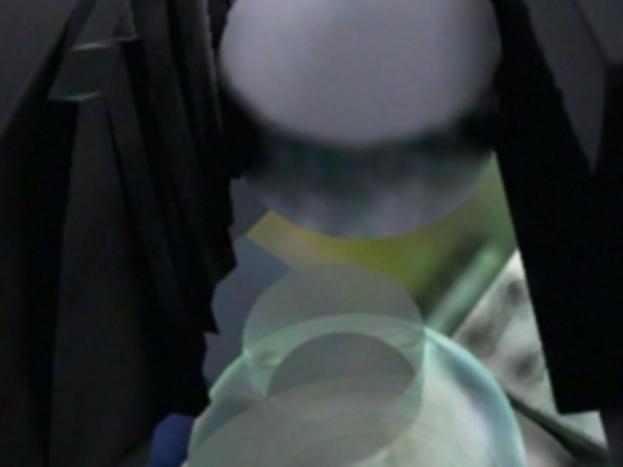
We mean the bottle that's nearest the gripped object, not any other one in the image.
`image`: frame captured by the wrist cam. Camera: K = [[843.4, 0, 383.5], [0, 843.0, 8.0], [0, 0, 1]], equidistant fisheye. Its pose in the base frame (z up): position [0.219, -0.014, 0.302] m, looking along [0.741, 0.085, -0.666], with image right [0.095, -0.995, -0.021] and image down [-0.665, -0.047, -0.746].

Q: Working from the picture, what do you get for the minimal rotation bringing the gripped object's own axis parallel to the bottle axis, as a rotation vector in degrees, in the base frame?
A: [-1, 1, 0]
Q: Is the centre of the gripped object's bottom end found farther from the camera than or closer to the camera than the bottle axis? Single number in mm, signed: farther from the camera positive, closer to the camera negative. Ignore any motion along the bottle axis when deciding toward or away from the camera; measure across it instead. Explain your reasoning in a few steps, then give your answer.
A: Lower end at (364, 134), bottle at (333, 338)
Gap along the axis ≈ 30.1 mm
Pushed straight on, it lands at (374, 288)
Its miss has a component of 46.2 px farther from the camera
Scale that way ≈ 7.14 px/mm
Offset = 46.2 / 7.14 = 6.5 mm
Answer: 6.5
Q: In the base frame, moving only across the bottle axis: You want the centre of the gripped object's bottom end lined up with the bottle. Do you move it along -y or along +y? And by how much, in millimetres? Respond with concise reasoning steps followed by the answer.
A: Move right ≈ -5.6 mm, along [0.21, -0.98, 0.00]
Move farther from the camera ≈ -6.5 mm, along [0.98, 0.21, 0.00]
y: -5.6 × -0.98 + -6.5 × 0.21 = 4.1 mm
Answer: +y, 4.1 mm
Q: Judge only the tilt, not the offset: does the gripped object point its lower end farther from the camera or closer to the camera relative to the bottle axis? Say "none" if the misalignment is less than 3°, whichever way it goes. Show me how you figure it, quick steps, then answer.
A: If it were straight, the gripped object would be seen about 40° from end-on
It's seen about 39° from end-on
Its top leans 40 - 39 = 1° closer to the camera, so its lower end points farther from the camera
Answer: none
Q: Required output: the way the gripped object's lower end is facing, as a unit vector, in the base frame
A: [0.02, 0.01, -1.00]
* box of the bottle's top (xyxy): [242, 262, 425, 422]
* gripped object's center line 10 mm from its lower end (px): (361, 63)
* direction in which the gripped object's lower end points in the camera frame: [0.01, 0.73, 0.68]
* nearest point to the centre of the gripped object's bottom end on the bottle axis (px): (310, 194)
